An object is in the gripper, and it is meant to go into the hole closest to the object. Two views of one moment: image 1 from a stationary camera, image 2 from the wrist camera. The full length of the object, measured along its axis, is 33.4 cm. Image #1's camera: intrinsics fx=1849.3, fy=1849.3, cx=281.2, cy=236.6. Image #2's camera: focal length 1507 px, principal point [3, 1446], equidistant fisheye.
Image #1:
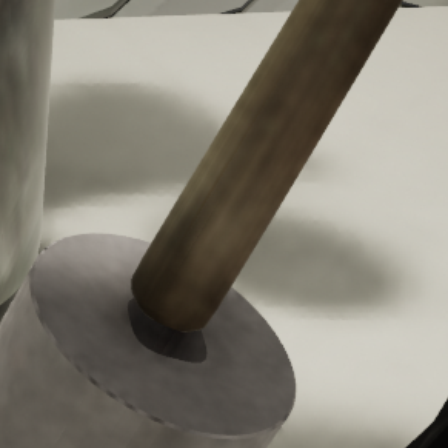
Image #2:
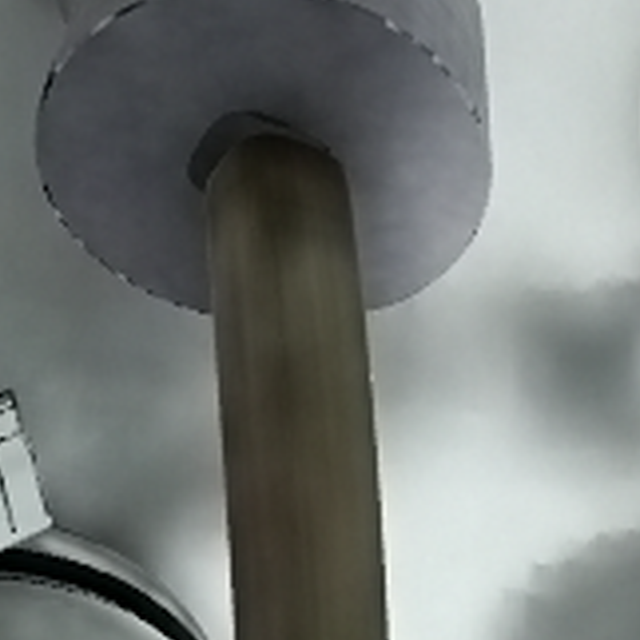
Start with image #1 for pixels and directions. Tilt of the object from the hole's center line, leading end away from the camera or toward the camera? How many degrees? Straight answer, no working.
toward, 11 deg

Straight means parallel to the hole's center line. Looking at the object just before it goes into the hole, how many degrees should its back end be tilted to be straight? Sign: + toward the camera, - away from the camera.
+11°
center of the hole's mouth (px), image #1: [167, 329]
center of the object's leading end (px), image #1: [161, 312]
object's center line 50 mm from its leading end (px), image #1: [272, 130]
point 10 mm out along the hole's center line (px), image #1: [187, 297]
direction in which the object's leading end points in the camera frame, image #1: [-0.51, 0.82, 0.28]
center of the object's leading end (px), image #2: [275, 168]
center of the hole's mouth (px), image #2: [261, 167]
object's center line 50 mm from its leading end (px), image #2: [294, 408]
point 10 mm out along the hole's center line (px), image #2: [256, 201]
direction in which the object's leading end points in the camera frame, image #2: [0.03, -1.00, -0.02]
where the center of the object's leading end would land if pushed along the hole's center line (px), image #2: [276, 157]
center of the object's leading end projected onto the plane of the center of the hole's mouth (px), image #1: [155, 323]

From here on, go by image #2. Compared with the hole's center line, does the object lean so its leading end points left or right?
left

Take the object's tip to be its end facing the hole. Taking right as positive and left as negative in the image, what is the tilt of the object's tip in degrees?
-8°
